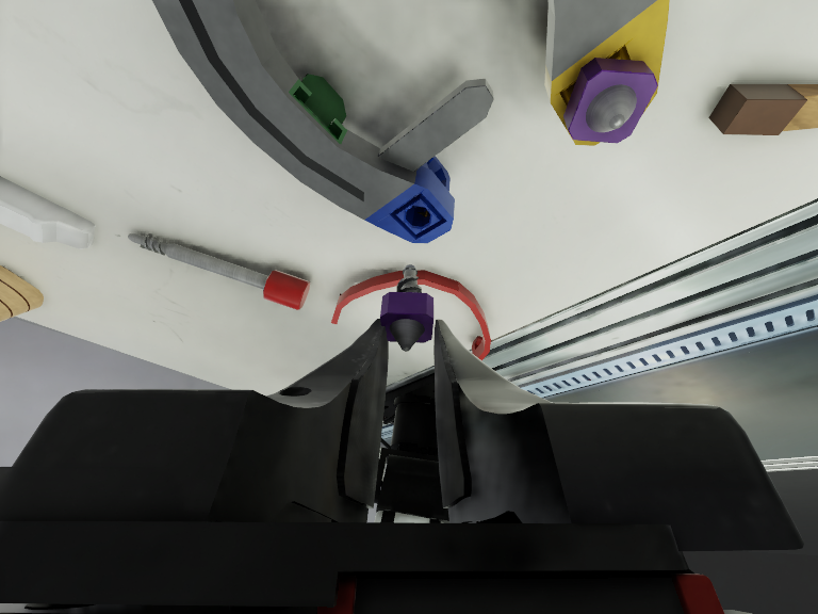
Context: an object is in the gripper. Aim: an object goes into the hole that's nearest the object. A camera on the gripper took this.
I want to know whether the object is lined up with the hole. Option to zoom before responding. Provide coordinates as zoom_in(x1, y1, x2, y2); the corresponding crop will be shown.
zoom_in(350, 170, 500, 320)
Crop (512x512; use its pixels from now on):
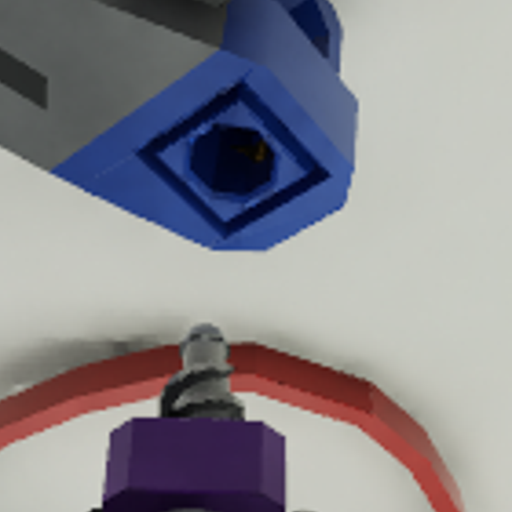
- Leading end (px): (205, 335)
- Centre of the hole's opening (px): (231, 164)
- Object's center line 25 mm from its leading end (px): (197, 482)
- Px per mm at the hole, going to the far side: 5.6
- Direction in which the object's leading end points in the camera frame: [0.04, -0.79, 0.61]
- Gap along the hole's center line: 25.2 mm
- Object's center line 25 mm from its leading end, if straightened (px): (182, 481)
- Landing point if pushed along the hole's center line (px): (224, 214)
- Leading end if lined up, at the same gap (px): (211, 287)

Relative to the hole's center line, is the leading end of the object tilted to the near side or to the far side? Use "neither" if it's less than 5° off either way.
neither

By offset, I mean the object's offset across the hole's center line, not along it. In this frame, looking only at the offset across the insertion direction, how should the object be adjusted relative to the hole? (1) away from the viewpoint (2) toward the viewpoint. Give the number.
2

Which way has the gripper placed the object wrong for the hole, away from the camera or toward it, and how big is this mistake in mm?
Away from the camera, 9.3 mm.

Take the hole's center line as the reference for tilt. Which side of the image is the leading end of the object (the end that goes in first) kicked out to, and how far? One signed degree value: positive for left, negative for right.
4.3°

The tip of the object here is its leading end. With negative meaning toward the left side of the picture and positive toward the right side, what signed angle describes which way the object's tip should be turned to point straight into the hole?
+4.3°
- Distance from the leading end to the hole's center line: 9.3 mm
